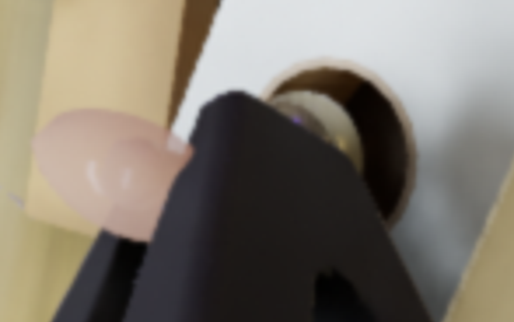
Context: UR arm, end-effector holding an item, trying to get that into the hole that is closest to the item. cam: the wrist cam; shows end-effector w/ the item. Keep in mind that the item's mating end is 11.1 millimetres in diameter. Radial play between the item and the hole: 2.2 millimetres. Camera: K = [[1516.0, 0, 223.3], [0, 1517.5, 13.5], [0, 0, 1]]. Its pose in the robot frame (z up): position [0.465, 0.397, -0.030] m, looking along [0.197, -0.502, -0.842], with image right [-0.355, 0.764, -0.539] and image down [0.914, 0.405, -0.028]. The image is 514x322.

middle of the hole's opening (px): (326, 156)
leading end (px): (308, 158)
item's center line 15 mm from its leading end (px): (200, 168)
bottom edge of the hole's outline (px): (336, 247)
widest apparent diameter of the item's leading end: 133 px
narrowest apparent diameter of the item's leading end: 110 px
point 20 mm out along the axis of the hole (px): (199, 170)
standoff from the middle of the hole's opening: 3.9 mm
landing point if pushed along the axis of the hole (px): (330, 155)
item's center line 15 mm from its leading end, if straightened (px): (211, 168)
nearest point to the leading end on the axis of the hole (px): (304, 159)
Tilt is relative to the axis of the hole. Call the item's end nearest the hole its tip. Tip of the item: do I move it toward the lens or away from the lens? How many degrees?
Away from the lens, 4°
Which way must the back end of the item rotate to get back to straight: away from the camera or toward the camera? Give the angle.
Toward the camera, 4°
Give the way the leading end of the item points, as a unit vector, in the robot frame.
[-0.03, 0.06, -1.00]
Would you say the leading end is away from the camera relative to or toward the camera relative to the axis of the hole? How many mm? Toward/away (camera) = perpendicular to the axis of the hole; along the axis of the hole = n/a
toward, 0.4 mm
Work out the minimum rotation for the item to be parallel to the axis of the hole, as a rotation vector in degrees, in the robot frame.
[-3, -2, 0]
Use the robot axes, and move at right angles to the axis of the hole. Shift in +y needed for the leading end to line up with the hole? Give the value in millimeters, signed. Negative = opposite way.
-0.3
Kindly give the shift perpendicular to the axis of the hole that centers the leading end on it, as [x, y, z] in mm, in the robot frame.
[0.2, -0.3, 0.0]
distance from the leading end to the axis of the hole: 0.4 mm
